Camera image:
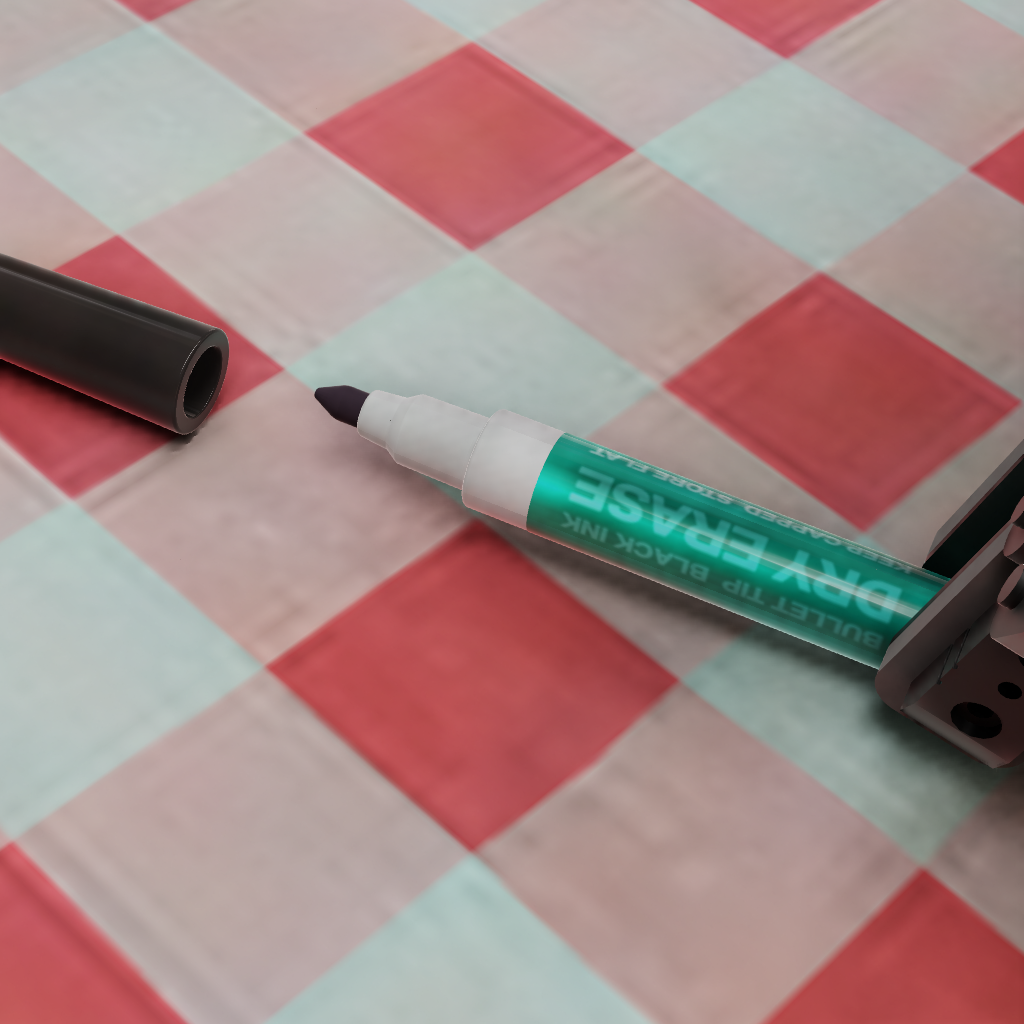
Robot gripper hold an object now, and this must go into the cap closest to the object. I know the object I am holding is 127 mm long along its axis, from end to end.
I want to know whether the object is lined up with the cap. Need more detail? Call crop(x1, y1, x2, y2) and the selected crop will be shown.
crop(160, 150, 530, 520)
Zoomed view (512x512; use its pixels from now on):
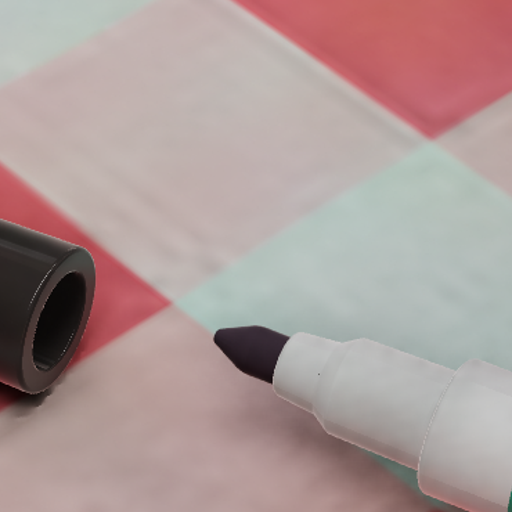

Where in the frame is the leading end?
[215, 335]

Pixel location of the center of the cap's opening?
[59, 321]

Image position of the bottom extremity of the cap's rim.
[40, 370]

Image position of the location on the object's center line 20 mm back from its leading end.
[391, 403]

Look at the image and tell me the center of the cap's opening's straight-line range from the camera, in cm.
32.6 cm

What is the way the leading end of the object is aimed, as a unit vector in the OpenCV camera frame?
[-0.91, -0.36, 0.21]

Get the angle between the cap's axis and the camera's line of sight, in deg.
68

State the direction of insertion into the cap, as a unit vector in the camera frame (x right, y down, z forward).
[-0.91, -0.35, 0.22]

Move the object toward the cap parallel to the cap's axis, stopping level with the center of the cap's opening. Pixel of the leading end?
[65, 277]

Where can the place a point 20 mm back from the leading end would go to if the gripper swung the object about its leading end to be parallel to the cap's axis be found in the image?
[390, 402]

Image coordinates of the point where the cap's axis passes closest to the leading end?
[208, 379]

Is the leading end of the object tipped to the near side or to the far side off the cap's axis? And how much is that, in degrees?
1 degree to the near side

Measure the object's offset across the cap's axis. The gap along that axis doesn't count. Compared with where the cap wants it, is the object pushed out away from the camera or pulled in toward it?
Pulled in

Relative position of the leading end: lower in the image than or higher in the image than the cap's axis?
higher
